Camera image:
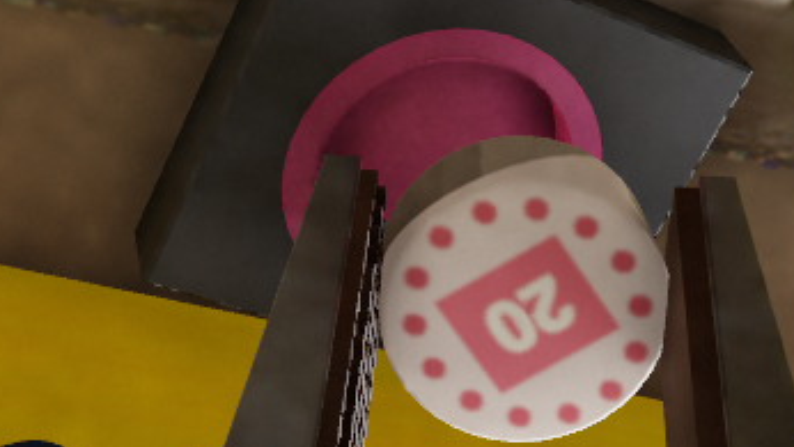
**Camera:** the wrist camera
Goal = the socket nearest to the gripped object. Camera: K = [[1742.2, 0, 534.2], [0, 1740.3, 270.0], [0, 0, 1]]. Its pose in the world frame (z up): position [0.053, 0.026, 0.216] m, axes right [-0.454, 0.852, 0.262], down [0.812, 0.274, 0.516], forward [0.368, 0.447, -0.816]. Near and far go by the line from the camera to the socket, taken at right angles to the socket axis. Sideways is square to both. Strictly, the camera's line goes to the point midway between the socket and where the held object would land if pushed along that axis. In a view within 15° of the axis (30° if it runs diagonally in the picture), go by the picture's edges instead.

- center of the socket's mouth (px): (445, 180)
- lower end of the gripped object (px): (516, 265)
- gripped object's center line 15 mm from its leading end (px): (526, 313)
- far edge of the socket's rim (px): (493, 278)
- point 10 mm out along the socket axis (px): (462, 216)
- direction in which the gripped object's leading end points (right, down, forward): [-0.09, -0.38, 0.92]
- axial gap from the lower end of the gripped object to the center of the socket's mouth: 20.2 mm
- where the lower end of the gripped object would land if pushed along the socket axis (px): (479, 189)
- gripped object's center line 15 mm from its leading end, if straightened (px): (548, 329)
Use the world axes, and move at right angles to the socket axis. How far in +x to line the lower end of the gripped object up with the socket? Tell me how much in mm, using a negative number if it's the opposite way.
0.3
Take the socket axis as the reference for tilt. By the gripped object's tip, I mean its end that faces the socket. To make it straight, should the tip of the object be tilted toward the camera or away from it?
The tip should be tilted 13° toward the camera.
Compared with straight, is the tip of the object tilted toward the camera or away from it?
The tip is tilted 13° away from the camera.
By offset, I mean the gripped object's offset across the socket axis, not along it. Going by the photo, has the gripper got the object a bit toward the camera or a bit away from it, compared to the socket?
A bit away from the camera, 3.7 mm.
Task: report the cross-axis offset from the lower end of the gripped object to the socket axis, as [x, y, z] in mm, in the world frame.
[0.3, -5.1, 0.0]
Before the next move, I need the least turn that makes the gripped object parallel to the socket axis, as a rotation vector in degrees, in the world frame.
[-13, 4, 0]
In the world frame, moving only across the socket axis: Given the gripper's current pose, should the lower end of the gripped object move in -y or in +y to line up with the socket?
-y
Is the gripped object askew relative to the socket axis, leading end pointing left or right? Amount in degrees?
right, 6°
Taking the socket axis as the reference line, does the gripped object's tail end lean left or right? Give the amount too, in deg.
left, 6°
